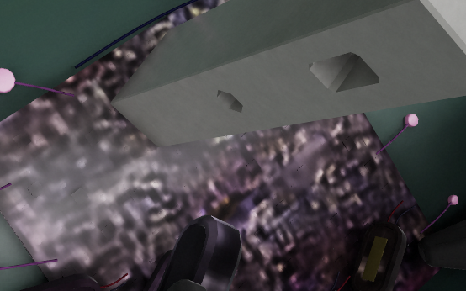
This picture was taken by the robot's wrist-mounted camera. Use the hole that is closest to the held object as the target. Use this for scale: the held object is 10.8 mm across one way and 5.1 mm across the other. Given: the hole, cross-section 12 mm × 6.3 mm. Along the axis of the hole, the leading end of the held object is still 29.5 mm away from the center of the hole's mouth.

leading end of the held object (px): [218, 220]
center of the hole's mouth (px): [342, 73]
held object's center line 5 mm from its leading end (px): [205, 256]
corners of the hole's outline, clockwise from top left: [305, 65], [354, 50], [383, 82], [331, 93]
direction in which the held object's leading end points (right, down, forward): [0.36, -0.92, 0.17]
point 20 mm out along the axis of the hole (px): [269, 179]
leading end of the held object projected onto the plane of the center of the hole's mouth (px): [333, 56]

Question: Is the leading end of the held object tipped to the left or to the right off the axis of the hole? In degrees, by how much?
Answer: left, 14 degrees

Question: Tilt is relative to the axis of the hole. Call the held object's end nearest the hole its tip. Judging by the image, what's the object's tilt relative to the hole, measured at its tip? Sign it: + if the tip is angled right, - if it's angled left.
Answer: -14°

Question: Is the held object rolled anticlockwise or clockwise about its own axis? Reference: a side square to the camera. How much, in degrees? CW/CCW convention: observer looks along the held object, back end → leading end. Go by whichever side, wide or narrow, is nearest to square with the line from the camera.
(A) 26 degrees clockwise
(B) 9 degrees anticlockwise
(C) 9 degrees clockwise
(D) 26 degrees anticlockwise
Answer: A

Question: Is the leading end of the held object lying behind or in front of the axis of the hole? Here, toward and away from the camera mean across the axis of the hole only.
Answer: in front

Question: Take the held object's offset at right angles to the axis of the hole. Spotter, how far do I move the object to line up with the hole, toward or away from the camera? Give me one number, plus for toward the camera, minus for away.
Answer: -2 mm

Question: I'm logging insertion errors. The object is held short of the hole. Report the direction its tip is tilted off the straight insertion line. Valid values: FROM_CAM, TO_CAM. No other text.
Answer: TO_CAM

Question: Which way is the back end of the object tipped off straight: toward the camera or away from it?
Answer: The back end is tipped away from the camera.
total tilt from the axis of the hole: 16 degrees
